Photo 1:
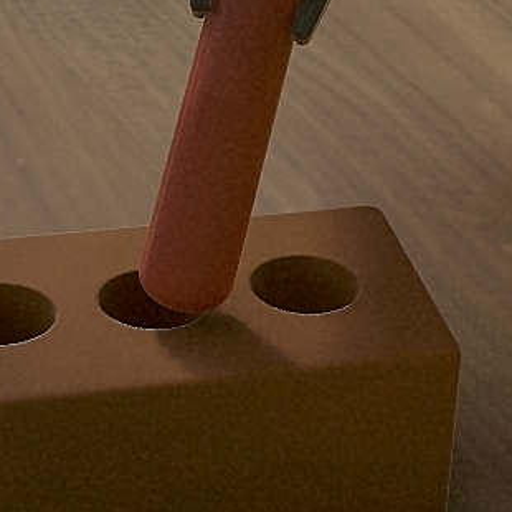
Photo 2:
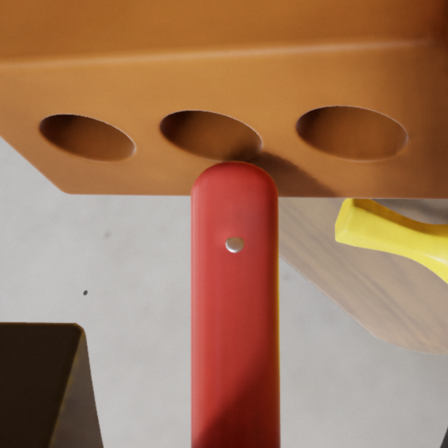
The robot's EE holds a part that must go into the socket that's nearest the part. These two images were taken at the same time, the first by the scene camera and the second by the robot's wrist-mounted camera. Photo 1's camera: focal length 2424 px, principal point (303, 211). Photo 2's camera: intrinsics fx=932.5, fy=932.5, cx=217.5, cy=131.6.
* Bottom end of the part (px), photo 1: (179, 300)
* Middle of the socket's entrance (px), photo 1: (154, 298)
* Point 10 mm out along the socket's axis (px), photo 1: (156, 250)
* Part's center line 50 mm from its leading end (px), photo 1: (243, 54)
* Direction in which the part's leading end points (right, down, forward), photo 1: [-0.24, 0.83, 0.50]
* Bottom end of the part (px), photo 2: (234, 168)
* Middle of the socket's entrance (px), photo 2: (210, 137)
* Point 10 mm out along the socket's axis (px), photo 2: (201, 183)
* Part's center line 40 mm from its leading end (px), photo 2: (235, 374)
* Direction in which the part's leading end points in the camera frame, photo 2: [0.00, -0.88, 0.48]
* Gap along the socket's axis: 3 mm
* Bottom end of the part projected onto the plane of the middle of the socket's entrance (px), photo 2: (237, 153)
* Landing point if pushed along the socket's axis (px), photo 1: (179, 316)
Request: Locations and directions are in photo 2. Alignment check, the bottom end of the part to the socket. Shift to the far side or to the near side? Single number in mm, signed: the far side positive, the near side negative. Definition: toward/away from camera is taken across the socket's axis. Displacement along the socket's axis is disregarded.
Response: -4
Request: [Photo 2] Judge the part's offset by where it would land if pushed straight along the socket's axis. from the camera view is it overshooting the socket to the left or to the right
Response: to the right
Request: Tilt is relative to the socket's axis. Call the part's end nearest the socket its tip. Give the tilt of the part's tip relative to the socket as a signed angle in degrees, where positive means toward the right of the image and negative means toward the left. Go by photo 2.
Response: -10°
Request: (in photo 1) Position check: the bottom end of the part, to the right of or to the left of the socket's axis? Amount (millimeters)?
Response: Right, 4 mm
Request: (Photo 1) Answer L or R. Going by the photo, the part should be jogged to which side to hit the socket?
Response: L
